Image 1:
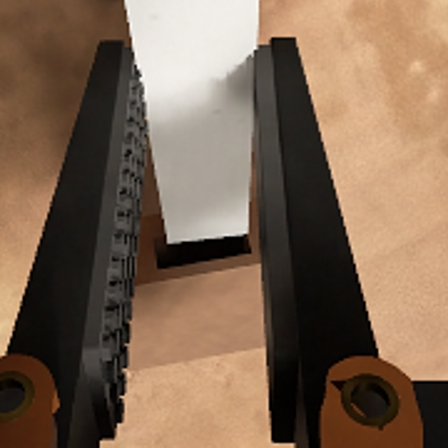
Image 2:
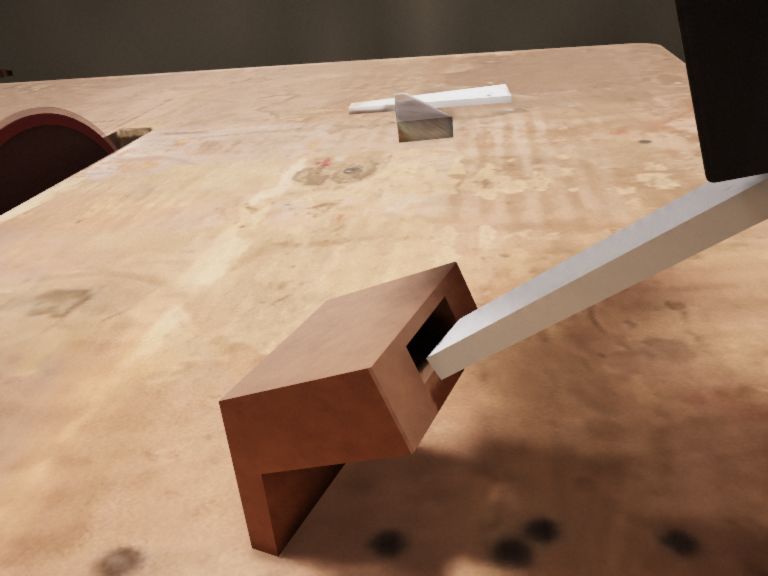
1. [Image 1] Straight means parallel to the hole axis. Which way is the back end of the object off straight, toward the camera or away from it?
Toward the camera, by 13.5°.

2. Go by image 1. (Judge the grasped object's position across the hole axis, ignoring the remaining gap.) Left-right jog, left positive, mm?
1.7 mm

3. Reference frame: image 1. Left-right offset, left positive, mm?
-1.7 mm

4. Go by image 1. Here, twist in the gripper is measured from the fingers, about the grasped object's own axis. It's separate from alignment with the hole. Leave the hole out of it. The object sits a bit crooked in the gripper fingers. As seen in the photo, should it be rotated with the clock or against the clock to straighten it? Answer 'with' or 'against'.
with

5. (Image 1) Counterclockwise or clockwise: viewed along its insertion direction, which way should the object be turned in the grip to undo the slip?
It should be turned clockwise in the grip.

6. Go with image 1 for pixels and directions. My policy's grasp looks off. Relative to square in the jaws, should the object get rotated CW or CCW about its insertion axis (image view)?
CW

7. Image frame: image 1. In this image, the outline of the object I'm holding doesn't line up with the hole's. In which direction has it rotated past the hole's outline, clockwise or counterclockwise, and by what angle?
Clockwise, 3.6°.

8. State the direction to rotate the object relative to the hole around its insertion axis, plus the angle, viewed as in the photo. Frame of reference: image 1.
counterclockwise, 3.6°

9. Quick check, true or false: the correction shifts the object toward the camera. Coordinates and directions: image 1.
True

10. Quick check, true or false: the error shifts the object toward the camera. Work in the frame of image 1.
False

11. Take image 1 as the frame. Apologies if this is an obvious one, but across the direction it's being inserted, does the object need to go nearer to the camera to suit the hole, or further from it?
nearer
